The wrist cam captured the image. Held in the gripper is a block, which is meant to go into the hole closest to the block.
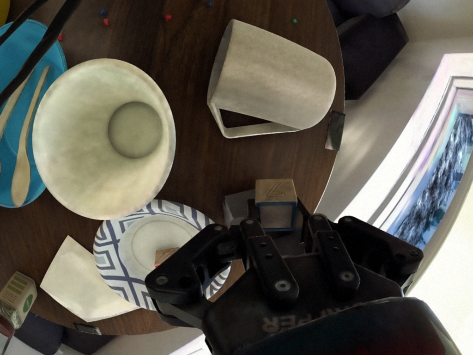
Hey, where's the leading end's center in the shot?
[274, 219]

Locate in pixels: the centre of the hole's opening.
[270, 224]

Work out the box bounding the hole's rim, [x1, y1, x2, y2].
[246, 208, 296, 243]

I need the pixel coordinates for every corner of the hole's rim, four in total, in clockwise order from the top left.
[246, 217], [279, 208], [296, 232], [259, 243]

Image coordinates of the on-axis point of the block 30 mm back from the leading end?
[275, 189]

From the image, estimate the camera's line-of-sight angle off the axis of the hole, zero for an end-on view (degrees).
44.3°

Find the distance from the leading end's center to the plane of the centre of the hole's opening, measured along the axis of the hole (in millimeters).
7 mm

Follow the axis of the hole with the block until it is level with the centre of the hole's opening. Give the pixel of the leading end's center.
[274, 225]

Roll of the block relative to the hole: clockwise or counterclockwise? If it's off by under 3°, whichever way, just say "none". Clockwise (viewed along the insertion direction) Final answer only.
Clockwise

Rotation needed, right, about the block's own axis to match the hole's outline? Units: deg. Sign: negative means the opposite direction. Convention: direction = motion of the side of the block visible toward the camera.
20.6

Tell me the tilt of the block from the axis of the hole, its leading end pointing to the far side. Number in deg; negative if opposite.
-1.3

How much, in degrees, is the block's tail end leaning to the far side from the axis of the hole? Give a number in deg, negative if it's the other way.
1.3

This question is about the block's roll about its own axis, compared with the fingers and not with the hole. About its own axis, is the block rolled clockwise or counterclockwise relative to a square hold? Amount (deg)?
Clockwise, 5.5°
